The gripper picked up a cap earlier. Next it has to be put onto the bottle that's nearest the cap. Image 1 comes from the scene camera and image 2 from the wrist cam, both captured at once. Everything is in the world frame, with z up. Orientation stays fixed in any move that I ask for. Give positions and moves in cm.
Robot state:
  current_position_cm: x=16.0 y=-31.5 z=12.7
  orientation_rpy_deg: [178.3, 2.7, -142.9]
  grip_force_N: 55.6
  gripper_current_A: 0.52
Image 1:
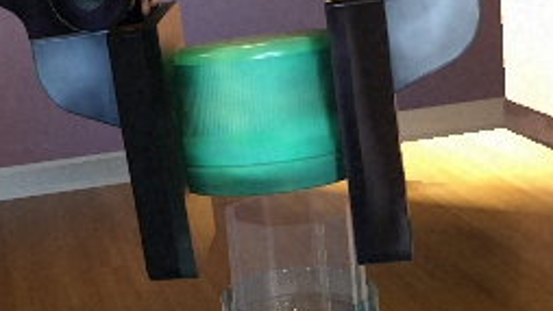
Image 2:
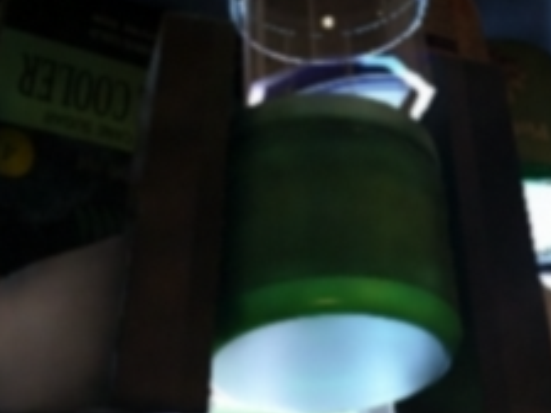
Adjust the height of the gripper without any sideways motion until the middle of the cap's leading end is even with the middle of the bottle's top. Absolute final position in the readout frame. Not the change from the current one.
x=16.0 y=-31.5 z=12.1
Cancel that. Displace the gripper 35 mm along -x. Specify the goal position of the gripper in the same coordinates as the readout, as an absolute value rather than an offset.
x=12.5 y=-31.5 z=12.7
